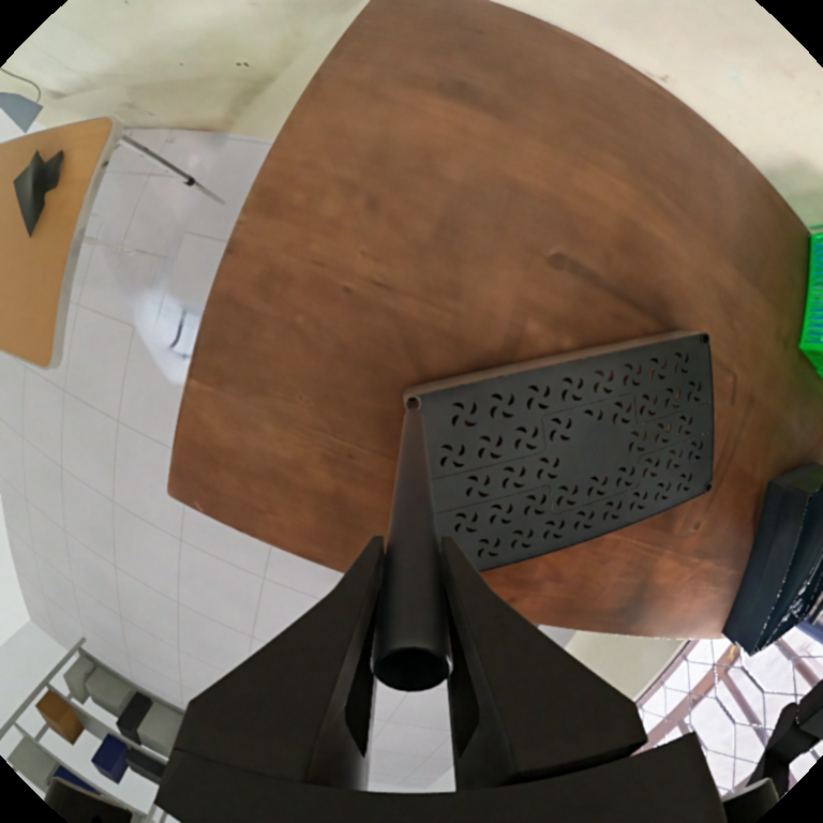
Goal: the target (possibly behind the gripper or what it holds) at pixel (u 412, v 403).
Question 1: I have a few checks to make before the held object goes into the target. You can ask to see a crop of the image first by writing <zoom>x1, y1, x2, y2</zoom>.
<zoom>360, 350, 470, 460</zoom>
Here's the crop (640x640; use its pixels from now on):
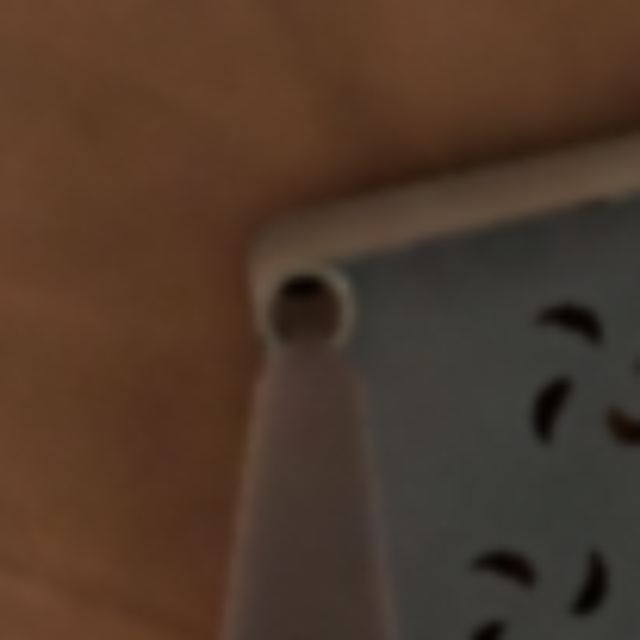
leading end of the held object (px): (310, 375)
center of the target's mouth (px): (305, 312)
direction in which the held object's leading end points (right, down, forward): [0.01, -0.17, 0.99]
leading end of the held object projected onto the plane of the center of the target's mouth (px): (305, 337)

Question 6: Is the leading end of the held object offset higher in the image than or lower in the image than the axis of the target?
lower

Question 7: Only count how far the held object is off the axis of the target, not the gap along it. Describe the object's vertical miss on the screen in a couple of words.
Too far down

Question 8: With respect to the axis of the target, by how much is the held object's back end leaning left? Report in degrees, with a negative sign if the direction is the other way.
1

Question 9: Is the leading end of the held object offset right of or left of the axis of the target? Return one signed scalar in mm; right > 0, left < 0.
0.1
